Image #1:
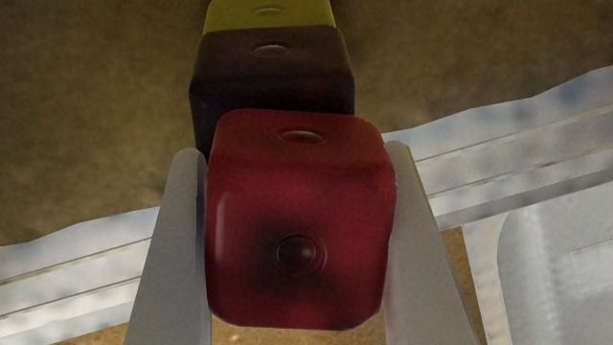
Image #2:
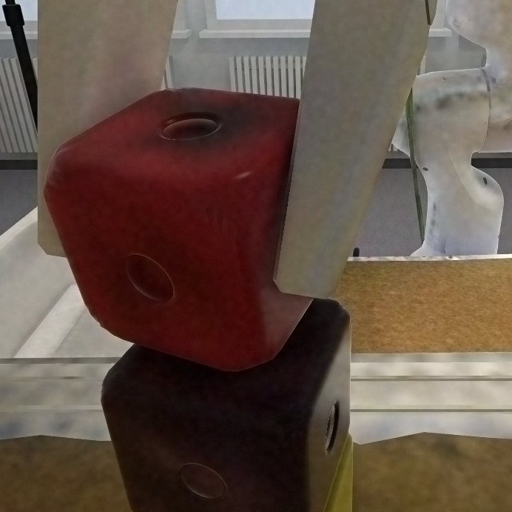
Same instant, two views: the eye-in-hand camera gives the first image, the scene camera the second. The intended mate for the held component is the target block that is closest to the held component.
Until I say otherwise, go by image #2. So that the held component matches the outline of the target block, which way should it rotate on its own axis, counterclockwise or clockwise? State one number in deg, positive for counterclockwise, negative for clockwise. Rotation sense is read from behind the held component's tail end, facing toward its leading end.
8
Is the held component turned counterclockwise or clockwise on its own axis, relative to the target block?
clockwise
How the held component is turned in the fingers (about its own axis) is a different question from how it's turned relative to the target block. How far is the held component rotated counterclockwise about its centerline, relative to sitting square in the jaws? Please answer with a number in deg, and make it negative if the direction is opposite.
-6
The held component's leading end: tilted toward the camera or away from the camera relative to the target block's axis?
away
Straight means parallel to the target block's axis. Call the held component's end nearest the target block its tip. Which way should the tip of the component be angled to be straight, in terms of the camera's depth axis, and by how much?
Toward the camera, 6°
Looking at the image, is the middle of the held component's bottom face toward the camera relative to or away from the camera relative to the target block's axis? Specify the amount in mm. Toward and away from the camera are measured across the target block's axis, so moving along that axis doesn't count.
away, 5.1 mm
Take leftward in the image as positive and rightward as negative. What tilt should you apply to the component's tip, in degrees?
4°
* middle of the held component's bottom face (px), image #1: (293, 180)
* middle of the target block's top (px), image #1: (275, 155)
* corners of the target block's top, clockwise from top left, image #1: (188, 89), (351, 80), (352, 215), (207, 223)
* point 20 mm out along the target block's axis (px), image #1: (275, 205)
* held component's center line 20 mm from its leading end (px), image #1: (295, 222)
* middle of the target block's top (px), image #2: (235, 333)
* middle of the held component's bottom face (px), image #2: (223, 298)
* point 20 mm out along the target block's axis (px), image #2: (225, 232)
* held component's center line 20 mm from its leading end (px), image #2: (204, 202)
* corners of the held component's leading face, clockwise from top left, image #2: (92, 336), (197, 234), (339, 265), (261, 388)
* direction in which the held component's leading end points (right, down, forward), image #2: [0.05, 0.81, 0.59]
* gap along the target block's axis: 4.3 mm
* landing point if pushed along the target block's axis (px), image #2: (225, 318)
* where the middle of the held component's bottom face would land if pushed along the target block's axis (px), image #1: (292, 170)
